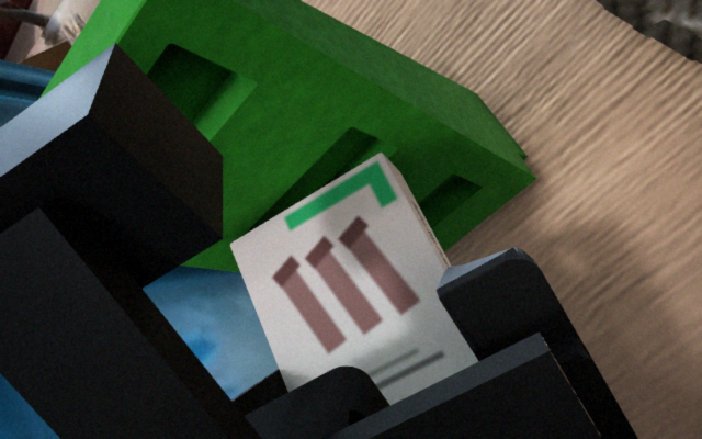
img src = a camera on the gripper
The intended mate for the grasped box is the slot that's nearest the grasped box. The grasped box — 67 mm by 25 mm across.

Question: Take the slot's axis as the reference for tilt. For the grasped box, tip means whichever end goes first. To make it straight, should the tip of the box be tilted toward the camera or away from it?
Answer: The tip should be tilted 10° away from the camera.

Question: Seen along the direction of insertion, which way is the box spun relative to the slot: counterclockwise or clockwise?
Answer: It's spun clockwise.

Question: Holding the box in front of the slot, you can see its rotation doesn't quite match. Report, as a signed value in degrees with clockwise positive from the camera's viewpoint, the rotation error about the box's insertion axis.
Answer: +17 degrees
